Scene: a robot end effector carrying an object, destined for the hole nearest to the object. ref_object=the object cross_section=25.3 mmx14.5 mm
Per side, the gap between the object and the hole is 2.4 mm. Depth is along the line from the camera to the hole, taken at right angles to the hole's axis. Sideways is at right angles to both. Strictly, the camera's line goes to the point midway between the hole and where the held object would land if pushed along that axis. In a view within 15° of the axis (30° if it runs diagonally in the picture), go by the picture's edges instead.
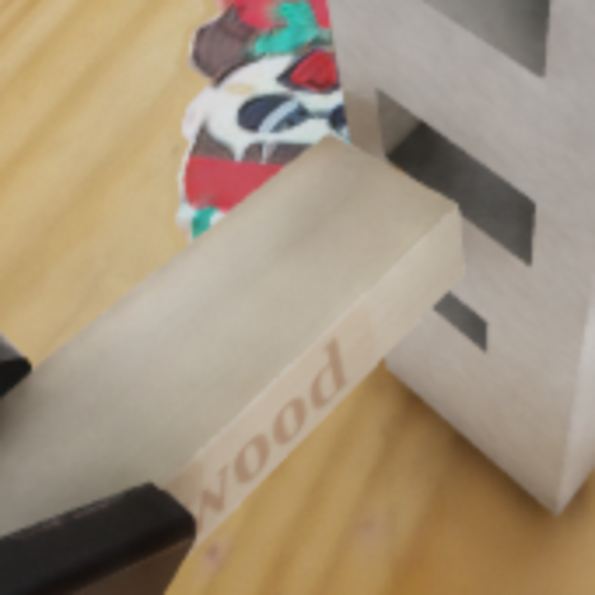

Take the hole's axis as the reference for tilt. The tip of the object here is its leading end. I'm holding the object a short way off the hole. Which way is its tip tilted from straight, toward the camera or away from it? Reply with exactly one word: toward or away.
away
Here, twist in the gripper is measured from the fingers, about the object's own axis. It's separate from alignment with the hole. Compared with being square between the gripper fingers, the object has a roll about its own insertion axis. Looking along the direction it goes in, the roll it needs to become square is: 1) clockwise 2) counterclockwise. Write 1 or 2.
1
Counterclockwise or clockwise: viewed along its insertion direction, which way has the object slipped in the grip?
It has slipped counterclockwise in the grip.
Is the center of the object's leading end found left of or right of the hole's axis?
Left
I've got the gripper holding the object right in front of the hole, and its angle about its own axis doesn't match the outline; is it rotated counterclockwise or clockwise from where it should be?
It's rotated 11° counterclockwise from where it should be.
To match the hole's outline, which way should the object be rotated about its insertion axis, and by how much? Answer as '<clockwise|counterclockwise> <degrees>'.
clockwise 11
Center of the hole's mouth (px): (453,177)
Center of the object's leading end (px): (396,200)
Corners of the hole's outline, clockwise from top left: (375,86), (535,202), (531,268), (383,156)
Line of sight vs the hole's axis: 68°
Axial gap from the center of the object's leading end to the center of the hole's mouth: 8.4 mm
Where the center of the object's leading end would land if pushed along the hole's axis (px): (434,162)
